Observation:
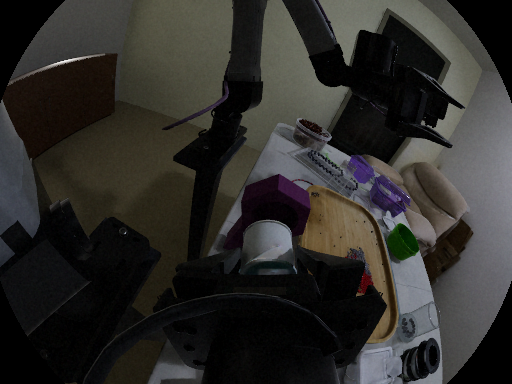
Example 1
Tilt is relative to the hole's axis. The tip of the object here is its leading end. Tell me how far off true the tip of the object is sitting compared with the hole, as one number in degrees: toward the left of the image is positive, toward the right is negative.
5°
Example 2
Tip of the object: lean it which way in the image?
Right
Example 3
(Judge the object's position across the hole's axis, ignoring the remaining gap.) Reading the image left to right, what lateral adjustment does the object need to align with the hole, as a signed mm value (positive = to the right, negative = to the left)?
+5.0 mm
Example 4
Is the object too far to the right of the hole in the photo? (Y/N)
N
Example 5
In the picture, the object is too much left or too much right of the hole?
Too much left
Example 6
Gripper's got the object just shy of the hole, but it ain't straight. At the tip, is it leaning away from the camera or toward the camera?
Away
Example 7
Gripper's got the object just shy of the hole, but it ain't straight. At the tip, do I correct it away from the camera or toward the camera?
Toward
